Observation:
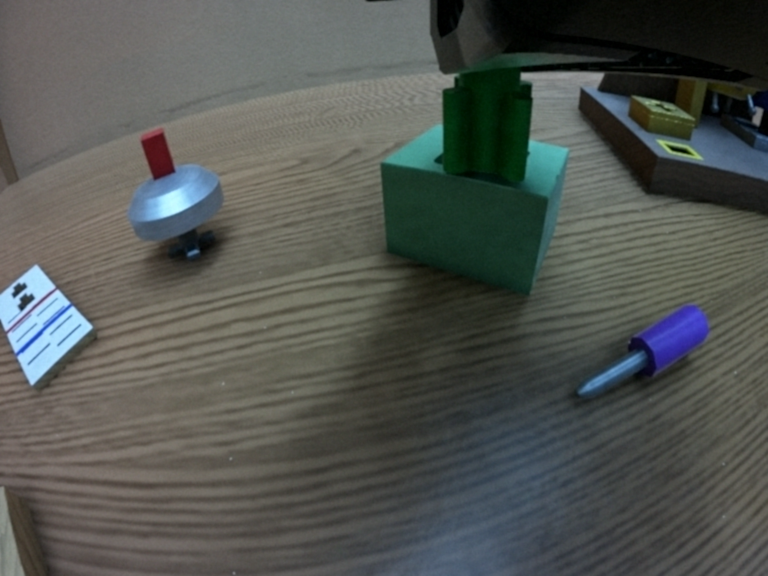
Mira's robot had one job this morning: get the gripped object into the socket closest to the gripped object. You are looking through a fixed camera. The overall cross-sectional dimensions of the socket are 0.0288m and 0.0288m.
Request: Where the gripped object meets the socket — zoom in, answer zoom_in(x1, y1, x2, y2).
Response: zoom_in(360, 40, 570, 250)
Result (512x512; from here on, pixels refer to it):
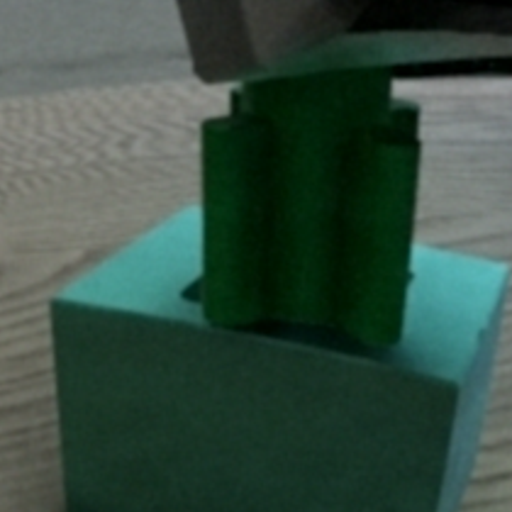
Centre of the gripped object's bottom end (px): (309, 295)
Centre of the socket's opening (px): (302, 282)
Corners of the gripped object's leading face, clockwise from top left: (232, 252), (405, 272), (401, 350), (197, 324)
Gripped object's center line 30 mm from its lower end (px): (318, 79)
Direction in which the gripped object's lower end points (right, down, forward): [0.07, 0.74, 0.67]
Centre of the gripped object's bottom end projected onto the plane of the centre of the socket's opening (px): (308, 310)
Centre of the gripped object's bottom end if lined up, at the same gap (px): (303, 268)
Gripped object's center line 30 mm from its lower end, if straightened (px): (319, 78)
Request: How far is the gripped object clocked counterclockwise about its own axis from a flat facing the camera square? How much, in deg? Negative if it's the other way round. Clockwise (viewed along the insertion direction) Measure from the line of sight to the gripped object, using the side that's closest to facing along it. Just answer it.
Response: -4.7
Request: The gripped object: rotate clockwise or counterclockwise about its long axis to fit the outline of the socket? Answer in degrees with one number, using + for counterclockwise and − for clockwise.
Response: -11.8
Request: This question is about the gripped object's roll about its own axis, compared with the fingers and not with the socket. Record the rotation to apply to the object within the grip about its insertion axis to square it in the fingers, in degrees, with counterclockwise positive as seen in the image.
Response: +32.4°
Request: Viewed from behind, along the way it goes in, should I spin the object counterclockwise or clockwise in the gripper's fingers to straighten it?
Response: counterclockwise
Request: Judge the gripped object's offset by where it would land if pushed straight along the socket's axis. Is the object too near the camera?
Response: Yes
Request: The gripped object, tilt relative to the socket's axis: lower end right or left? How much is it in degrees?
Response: 0.0°
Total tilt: 1.4°
